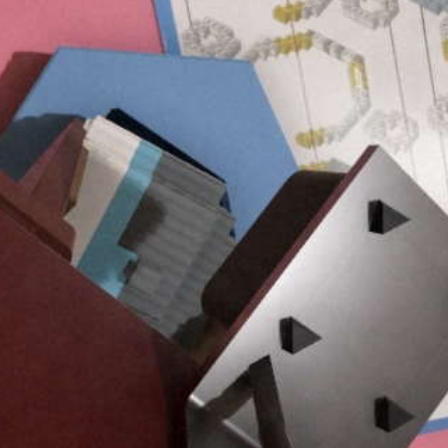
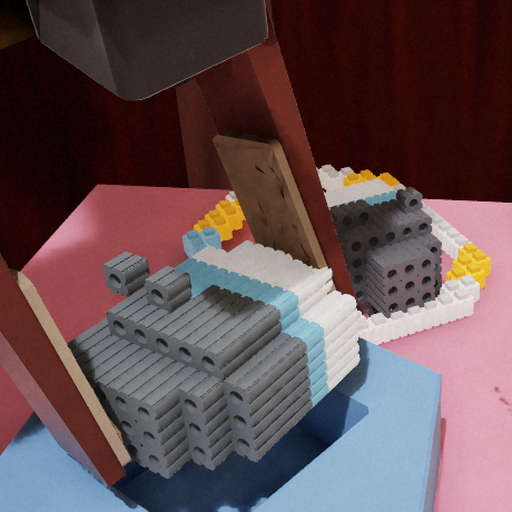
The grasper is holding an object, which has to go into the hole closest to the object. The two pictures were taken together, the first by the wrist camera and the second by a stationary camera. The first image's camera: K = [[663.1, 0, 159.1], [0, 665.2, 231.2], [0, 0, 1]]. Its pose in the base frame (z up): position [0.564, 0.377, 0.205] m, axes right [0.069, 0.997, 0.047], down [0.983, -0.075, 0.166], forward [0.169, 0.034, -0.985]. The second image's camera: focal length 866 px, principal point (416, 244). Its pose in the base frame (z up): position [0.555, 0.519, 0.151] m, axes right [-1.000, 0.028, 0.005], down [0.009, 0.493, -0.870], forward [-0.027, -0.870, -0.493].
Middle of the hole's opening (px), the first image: (144, 218)
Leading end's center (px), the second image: (220, 392)
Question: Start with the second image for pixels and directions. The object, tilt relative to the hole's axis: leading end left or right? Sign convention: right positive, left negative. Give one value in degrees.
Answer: +1.3
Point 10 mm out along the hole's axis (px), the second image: (220, 393)
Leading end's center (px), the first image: (138, 225)
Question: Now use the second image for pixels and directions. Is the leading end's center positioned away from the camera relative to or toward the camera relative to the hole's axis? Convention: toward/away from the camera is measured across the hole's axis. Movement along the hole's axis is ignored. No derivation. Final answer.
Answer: Away
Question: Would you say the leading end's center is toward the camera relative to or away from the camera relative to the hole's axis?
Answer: Away
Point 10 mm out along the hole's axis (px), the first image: (145, 224)
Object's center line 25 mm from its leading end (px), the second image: (204, 291)
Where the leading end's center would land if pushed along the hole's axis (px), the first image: (137, 220)
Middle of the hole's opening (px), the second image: (225, 431)
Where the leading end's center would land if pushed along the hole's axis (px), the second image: (225, 425)
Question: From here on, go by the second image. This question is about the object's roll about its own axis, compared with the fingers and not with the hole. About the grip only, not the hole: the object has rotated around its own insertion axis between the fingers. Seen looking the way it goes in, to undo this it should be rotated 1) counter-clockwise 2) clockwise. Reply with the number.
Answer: 2
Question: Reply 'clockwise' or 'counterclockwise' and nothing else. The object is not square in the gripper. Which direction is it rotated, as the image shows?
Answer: counterclockwise
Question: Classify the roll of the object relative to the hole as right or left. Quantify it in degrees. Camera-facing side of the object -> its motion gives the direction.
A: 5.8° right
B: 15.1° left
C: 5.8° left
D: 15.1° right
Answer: A
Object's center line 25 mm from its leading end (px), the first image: (141, 245)
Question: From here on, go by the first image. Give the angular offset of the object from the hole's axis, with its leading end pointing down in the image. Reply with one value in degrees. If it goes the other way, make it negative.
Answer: -1.2
